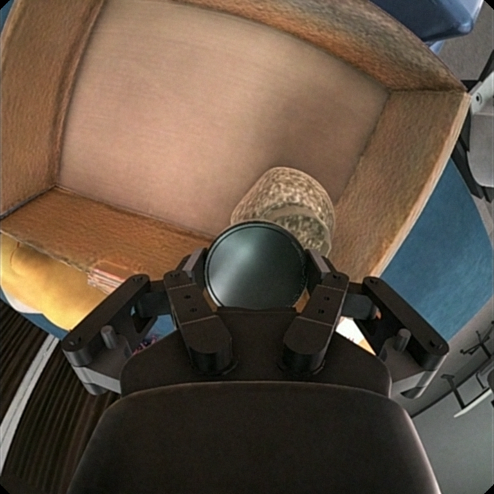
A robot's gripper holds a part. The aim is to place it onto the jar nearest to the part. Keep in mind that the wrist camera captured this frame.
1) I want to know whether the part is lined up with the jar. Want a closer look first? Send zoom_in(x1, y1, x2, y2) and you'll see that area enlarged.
zoom_in(130, 130, 390, 390)
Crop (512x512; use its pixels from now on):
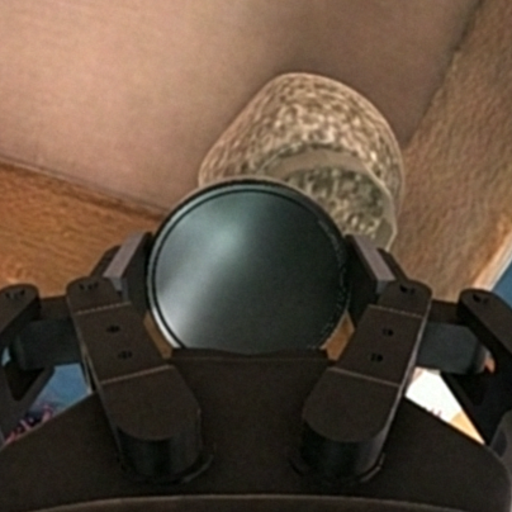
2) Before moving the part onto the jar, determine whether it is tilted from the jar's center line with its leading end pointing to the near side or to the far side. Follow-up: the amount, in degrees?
far side, 18 degrees
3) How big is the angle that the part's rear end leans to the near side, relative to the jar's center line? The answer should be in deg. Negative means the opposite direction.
18
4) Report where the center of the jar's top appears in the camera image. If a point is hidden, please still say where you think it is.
[323, 234]
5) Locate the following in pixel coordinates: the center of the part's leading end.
[247, 270]
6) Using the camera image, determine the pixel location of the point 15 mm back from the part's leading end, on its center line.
[248, 284]
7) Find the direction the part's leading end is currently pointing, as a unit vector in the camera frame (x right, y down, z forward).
[0.02, -0.21, 0.98]
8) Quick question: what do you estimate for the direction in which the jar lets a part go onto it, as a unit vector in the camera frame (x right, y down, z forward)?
[-0.02, -0.50, 0.86]
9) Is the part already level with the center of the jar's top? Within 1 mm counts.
no
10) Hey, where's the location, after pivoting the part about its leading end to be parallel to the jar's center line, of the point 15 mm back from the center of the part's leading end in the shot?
[250, 298]
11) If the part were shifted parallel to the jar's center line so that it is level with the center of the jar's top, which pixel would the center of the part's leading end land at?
[245, 242]
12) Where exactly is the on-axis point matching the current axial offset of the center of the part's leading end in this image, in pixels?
[333, 261]
